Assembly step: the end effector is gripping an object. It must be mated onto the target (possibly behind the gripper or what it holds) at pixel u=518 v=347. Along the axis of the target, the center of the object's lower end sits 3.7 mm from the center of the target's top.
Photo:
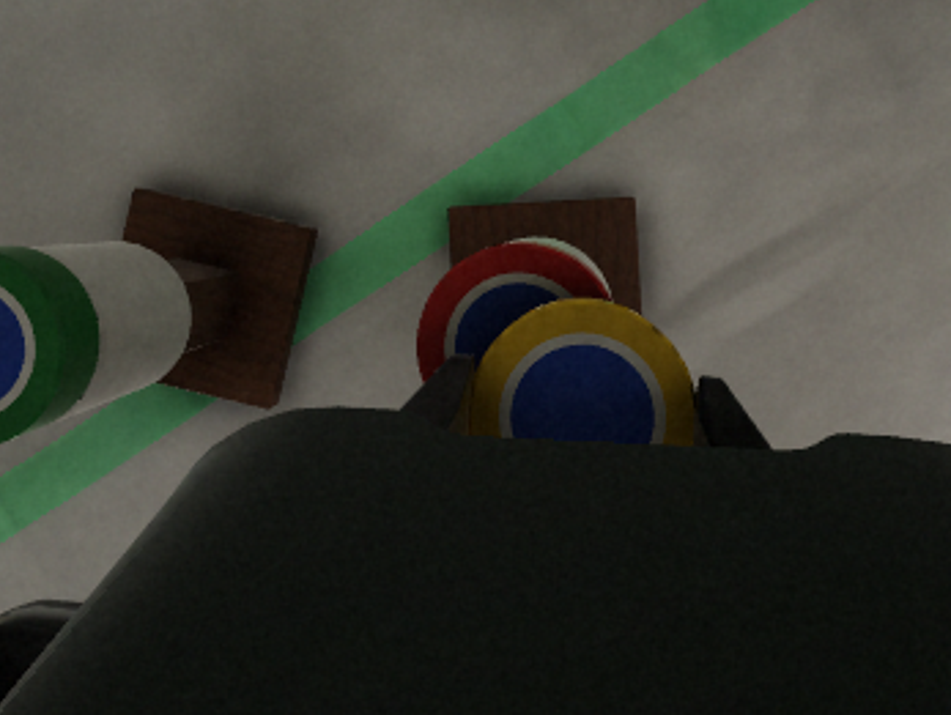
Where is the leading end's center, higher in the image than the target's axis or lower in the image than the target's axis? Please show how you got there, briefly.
Leading end at (582, 404), target at (518, 347)
Gap along the axis ≈ 3.7 mm
Pushed straight on, it lands at (582, 400)
Its miss has a component of 52.3 px toward the bottom of the picture
Scale that way ≈ 5.15 px/mm
Offset = 52.3 / 5.15 = 10.2 mm
So: Lower
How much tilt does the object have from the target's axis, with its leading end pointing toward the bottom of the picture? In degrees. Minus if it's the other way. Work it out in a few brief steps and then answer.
Leading end at (582, 404)
10 mm back along its center line: (582, 413)
If it were straight, that would be at (581, 417)
The difference has a component of 3.9 px toward the top of the picture
At about 5.65 px/mm, that's 3.9 / 5.65 = 0.7 mm
Its tail end leans asin(0.7 / 10) = 4° that way, so its leading end points toward the bottom of the picture
So: +4
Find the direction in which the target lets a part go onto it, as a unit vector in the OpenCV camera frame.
[0.03, 0.01, 1.00]
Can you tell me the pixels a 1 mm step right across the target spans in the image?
5.1
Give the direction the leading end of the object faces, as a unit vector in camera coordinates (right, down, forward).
[0.02, 0.07, 1.00]
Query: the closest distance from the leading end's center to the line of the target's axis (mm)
16.0
